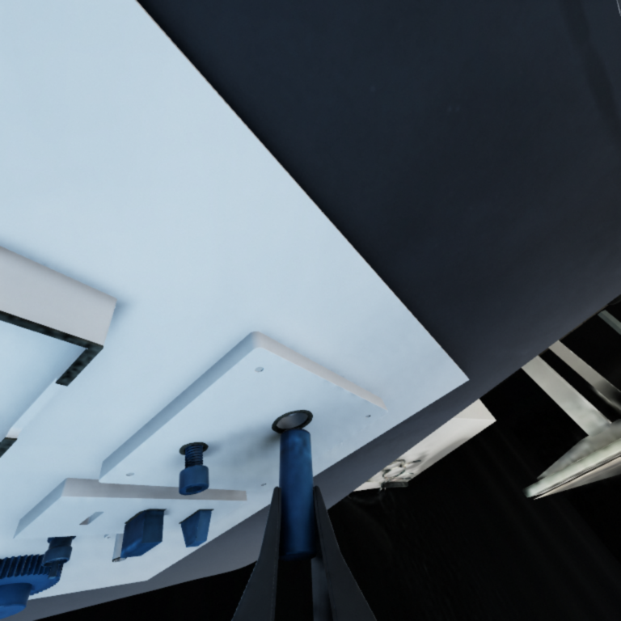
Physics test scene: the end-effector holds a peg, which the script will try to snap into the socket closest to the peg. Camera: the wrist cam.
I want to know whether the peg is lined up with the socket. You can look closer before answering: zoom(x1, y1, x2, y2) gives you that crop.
zoom(220, 360, 420, 560)
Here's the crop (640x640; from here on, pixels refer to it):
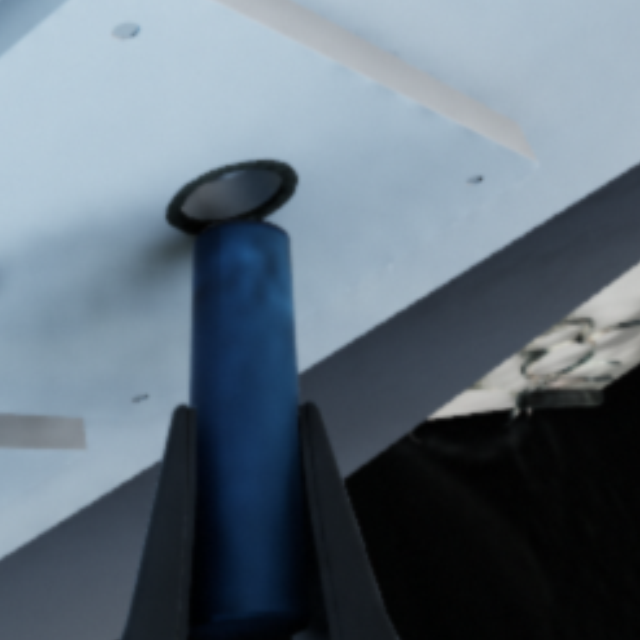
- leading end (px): (241, 240)
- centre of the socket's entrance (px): (233, 198)
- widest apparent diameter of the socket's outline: 106 px
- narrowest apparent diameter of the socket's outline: 48 px
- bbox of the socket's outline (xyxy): [182, 169, 283, 226]
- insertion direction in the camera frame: [-0.28, -0.65, 0.70]
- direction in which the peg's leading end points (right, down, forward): [-0.05, -0.66, 0.75]
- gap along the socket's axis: 5 mm
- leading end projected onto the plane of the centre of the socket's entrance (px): (234, 213)
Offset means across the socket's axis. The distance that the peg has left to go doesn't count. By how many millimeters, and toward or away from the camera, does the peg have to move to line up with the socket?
5 mm toward the camera.
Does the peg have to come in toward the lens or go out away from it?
in
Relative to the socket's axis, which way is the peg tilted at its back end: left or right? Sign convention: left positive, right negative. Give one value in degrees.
13
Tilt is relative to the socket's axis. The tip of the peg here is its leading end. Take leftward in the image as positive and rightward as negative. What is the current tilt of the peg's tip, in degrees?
-13°
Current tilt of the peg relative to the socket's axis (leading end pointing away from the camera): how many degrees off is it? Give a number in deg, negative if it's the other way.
3
